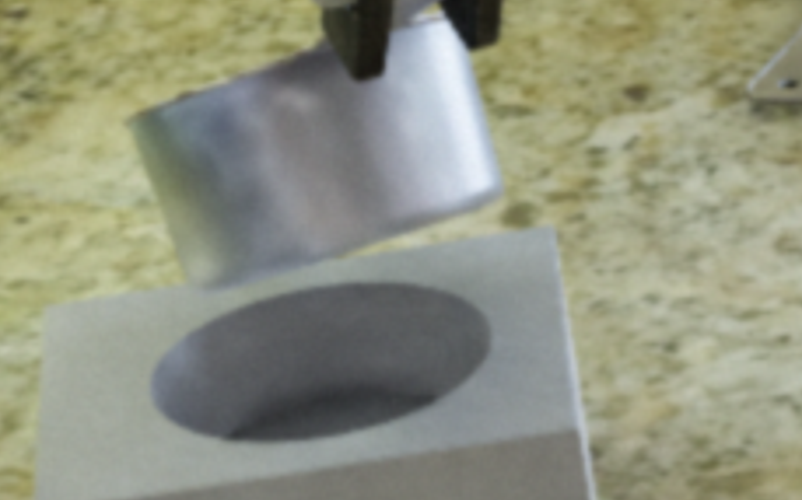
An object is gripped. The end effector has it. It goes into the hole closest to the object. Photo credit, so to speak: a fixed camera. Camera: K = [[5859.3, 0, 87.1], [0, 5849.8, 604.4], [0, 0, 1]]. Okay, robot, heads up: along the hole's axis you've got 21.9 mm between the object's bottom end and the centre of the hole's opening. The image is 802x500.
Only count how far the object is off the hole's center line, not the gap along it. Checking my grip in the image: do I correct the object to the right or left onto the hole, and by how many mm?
Left, 12 mm
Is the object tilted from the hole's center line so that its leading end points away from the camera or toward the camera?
Toward
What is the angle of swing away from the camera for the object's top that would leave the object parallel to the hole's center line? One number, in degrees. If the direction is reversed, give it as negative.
-26
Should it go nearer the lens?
Yes
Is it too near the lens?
No
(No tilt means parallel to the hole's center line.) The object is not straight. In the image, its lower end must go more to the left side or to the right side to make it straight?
left
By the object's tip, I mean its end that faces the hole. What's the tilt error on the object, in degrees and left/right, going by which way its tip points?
7° right
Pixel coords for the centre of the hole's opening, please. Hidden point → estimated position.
(320, 360)
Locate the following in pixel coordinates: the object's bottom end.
(350, 248)
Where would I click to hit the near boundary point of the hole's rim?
(333, 436)
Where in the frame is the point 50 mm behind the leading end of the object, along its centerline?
(287, 52)
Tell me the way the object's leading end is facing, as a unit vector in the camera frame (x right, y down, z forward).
[0.31, 0.95, 0.02]
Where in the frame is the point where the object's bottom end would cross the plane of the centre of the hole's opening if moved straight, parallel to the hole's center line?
(364, 328)
